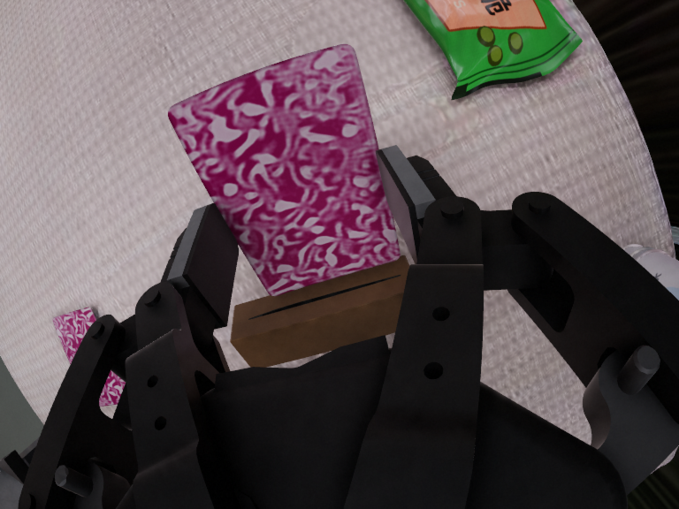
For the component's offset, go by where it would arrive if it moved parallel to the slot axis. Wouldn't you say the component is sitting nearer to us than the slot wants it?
Yes
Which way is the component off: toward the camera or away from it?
Toward the camera, 3.4 mm.
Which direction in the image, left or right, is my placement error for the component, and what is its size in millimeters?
Right, 8.1 mm
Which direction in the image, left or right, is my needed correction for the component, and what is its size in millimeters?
Left, 8.1 mm
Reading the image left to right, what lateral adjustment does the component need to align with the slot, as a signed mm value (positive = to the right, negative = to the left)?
-8.1 mm
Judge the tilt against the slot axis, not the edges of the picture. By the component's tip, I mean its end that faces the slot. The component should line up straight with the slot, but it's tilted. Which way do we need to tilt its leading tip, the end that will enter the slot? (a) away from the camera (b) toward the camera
b
